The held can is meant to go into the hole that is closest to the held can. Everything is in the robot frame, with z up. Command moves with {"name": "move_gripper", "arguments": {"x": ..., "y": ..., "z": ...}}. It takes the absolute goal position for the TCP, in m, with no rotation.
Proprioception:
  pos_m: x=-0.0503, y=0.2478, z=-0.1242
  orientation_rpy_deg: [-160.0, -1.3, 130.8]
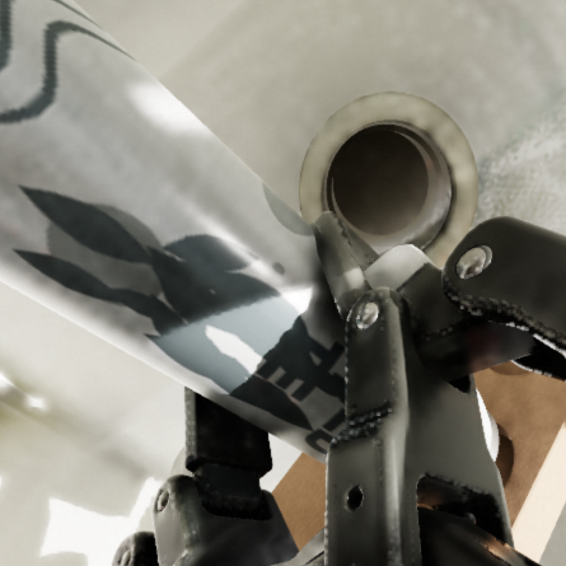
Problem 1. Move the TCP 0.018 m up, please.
{"name": "move_gripper", "arguments": {"x": -0.0503, "y": 0.2478, "z": -0.1062}}
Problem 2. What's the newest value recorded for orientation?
[-160.0, -1.3, 130.8]
